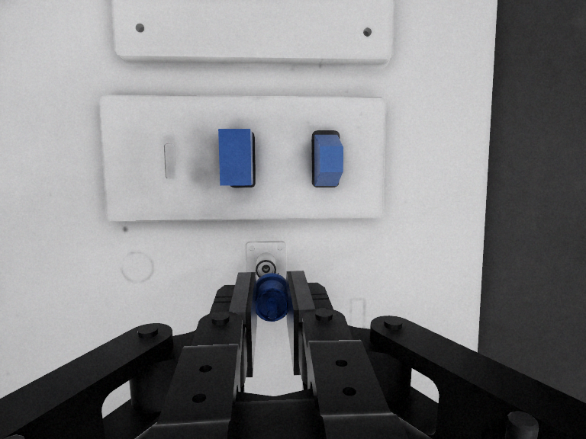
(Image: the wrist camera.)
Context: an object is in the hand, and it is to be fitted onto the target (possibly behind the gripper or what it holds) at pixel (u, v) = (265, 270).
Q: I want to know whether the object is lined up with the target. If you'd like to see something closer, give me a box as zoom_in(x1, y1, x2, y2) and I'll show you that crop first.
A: zoom_in(210, 240, 310, 340)
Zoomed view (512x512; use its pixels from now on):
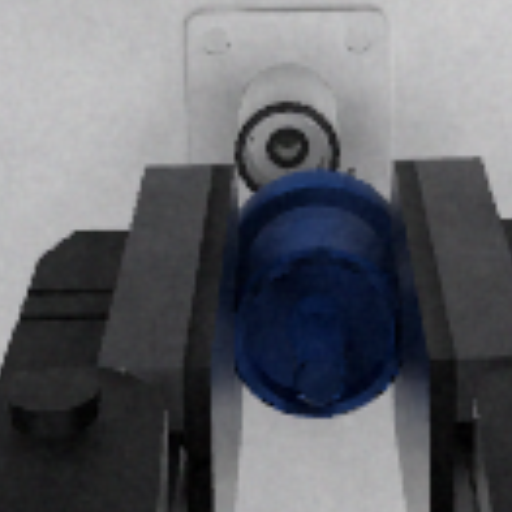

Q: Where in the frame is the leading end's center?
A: [316, 252]

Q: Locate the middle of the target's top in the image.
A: [287, 154]

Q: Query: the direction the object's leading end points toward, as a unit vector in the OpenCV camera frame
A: [-0.06, -0.22, 0.97]

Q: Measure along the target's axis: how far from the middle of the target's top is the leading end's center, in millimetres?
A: Can't tell exactly when looking along the axis: probably 0 to 11 mm. A side view would settle it.

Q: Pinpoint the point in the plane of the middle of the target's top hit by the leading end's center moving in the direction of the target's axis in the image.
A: [315, 240]

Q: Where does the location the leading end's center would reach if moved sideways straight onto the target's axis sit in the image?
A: [287, 165]

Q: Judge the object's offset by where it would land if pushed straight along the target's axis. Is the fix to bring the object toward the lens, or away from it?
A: Toward the lens, 7 mm.

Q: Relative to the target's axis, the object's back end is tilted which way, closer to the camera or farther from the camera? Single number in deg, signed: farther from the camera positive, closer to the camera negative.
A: 6

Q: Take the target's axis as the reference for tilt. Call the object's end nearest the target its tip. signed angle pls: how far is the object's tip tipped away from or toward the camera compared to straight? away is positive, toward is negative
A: -6°

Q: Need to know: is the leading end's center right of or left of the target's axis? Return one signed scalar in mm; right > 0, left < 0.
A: 2

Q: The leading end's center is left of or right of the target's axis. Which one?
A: Right
